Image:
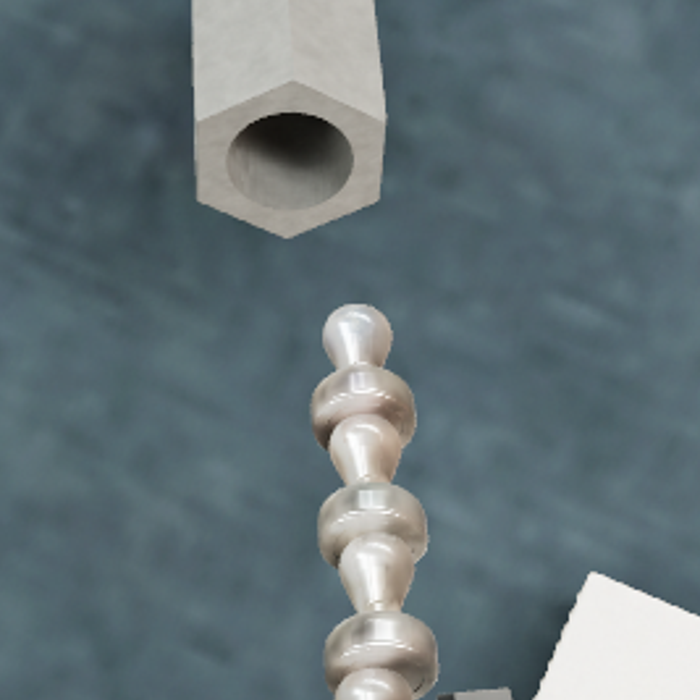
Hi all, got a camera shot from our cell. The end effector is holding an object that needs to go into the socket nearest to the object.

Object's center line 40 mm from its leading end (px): (376, 611)
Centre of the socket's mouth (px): (290, 162)
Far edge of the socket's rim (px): (294, 210)
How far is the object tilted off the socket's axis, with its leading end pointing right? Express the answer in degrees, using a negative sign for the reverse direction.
1
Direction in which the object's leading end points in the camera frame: [-0.06, -0.78, 0.63]
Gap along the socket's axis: 26.5 mm
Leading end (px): (356, 320)
